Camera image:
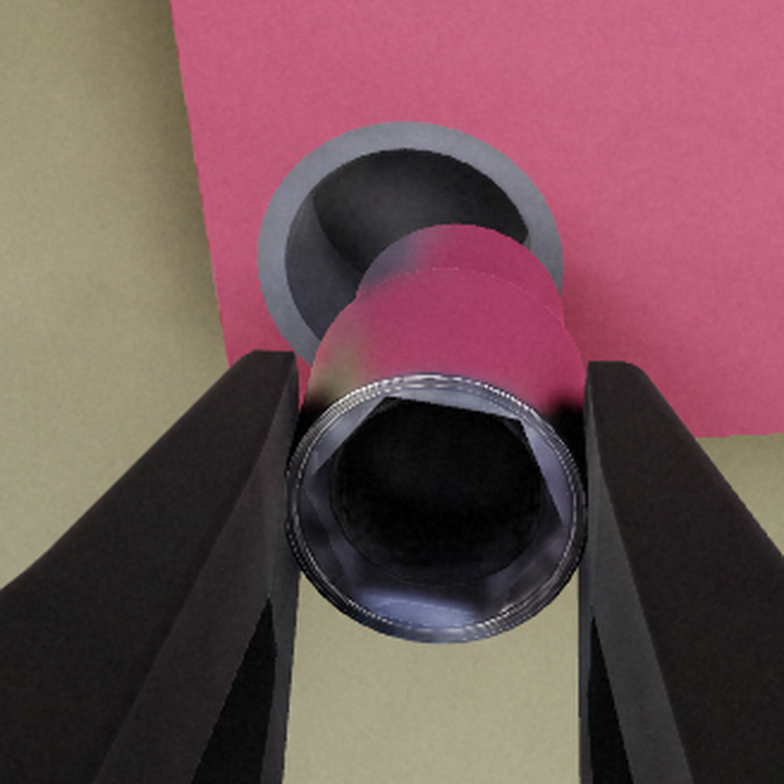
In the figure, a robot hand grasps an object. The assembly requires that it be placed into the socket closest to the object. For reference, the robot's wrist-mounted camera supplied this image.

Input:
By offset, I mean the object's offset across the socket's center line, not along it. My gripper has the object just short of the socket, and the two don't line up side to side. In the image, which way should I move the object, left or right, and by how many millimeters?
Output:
Left, 4.0 mm
